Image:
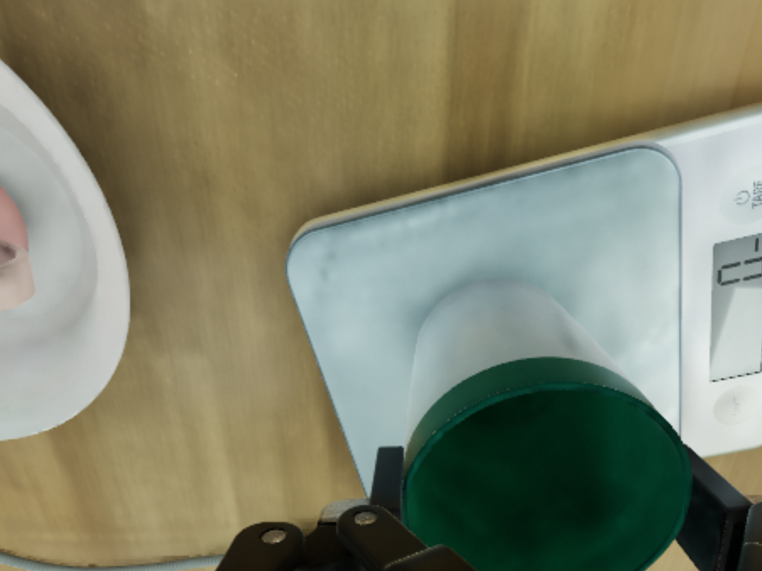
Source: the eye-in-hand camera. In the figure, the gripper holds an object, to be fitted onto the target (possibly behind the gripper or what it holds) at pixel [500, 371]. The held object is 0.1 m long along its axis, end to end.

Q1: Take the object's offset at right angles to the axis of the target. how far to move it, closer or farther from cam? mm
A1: farther, 9.9 mm
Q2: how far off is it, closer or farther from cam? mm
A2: closer, 9.9 mm
